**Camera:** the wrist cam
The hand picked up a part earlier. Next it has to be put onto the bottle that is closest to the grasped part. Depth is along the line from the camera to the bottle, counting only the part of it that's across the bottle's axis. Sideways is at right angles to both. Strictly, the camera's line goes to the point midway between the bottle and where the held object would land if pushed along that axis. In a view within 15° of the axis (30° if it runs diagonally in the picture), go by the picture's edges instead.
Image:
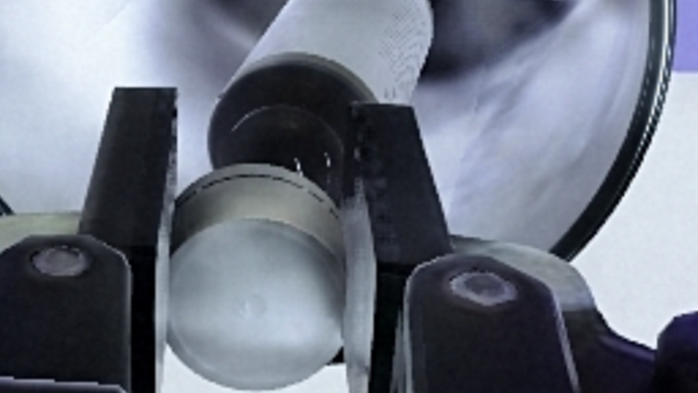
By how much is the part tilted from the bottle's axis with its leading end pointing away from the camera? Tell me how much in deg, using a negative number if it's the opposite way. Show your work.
Leading end at x=252, y=249
10 mm back along its center line: x=253, y=292
If it were straight, that would be at x=231, y=290
The difference has a component of 7.7 px closer to the camera
At about 7.96 px/mm, that's 7.7 / 7.96 = 1.0 mm
Its tail end leans asin(1.0 / 10) = 6° that way, so its leading end points farther from the camera
Final answer: +6

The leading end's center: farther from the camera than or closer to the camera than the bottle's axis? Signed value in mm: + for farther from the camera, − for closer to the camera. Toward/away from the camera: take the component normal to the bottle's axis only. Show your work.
Leading end at x=252, y=249, bottle at x=277, y=176
Gap along the axis ≈ 21.3 mm
Pushed straight on, it lands at x=291, y=175
Its miss has a component of 7.4 px closer to the camera
Scale that way ≈ 6.99 px/mm
Offset = 7.4 / 6.99 = 1.1 mm
Final answer: -1.1

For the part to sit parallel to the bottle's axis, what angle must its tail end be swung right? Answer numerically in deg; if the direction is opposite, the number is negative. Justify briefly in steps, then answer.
Leading end at x=252, y=249
10 mm back along its center line: x=253, y=292
If it were straight, that would be at x=231, y=290
The difference has a component of 20.4 px right
At about 9.43 px/mm, that's 20.4 / 9.43 = 2.2 mm
Its tail end leans asin(2.2 / 10) = 13° that way, so its leading end points left
Final answer: -13

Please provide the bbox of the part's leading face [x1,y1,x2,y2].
[158, 162, 348, 331]

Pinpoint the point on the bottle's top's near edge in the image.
x=304, y=125

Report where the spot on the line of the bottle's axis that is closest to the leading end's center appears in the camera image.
x=237, y=249
